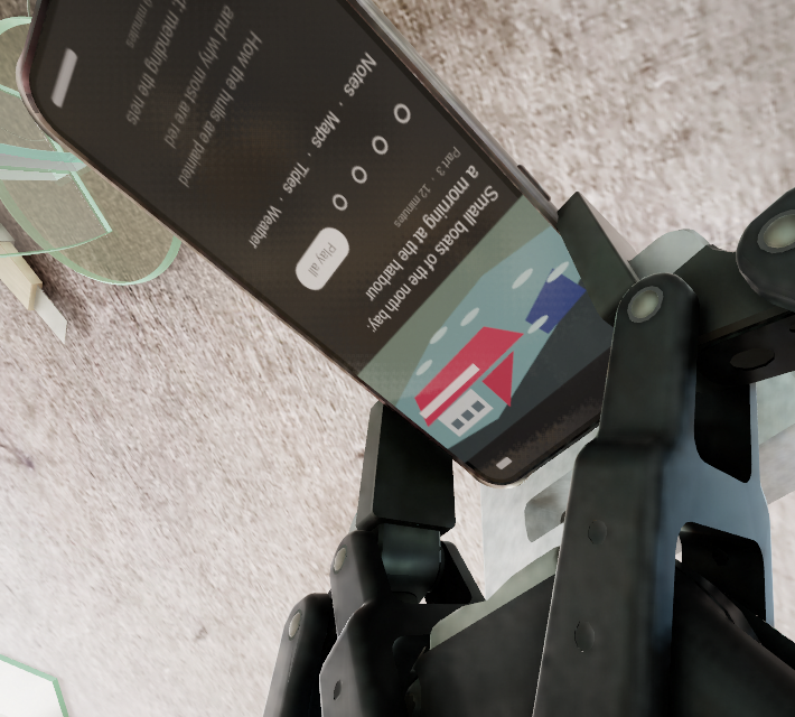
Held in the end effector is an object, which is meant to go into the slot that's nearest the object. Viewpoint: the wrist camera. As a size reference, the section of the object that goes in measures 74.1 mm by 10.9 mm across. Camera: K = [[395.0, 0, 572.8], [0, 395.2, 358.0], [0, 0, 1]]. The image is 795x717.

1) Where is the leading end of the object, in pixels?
(588, 432)

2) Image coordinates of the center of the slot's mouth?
(606, 468)

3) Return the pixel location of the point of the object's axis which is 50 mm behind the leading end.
(457, 309)

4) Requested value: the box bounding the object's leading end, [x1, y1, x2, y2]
[513, 362, 676, 494]

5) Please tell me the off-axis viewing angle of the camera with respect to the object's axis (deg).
66 degrees

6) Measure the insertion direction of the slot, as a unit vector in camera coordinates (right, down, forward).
[0.67, 0.44, 0.60]

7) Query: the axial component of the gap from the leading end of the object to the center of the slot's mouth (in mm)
16.8 mm

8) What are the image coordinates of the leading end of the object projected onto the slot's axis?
(570, 452)

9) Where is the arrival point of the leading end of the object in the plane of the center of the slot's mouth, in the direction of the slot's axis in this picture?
(622, 449)

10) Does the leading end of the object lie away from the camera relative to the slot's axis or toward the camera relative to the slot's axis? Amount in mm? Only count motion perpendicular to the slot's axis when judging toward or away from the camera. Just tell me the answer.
Toward, 3.1 mm

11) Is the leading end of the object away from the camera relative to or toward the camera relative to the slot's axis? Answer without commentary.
Toward

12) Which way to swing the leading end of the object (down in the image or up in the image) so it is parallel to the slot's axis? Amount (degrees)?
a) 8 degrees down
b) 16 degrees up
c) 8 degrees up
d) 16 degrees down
b

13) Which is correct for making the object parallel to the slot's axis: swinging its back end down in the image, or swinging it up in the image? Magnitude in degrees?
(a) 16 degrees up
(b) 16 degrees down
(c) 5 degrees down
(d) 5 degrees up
b

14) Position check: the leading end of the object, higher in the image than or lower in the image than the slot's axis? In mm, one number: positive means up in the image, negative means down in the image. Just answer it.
7.4

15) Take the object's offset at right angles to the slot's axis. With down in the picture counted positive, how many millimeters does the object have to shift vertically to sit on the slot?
7.4 mm

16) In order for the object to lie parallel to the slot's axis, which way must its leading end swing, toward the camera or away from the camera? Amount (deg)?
Away, 18 degrees

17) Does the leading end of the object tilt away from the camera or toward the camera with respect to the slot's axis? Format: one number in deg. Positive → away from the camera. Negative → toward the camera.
-18
